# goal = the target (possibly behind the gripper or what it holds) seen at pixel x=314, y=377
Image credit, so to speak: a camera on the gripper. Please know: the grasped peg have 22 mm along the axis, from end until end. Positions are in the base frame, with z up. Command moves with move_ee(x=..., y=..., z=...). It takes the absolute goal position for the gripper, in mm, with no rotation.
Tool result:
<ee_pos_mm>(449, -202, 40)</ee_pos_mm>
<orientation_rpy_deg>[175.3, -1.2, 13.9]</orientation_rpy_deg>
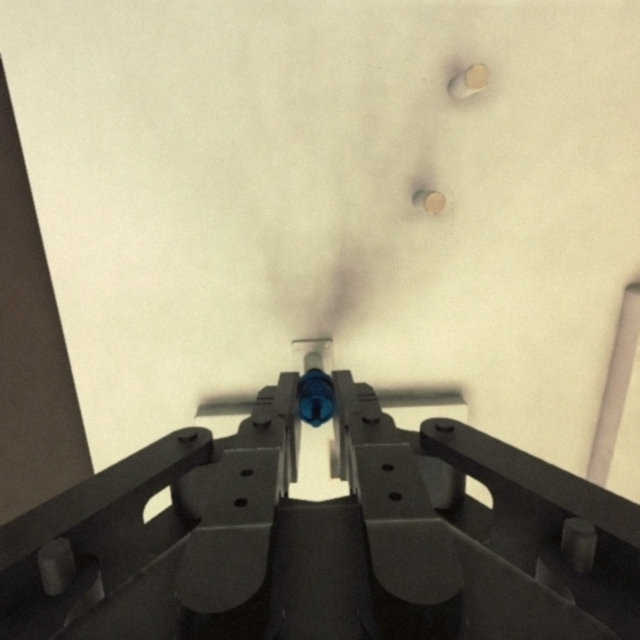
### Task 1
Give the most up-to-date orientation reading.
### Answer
[175.3, -1.2, 13.9]
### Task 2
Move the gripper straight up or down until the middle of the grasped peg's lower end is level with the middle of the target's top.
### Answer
move_ee(x=449, y=-202, z=37)
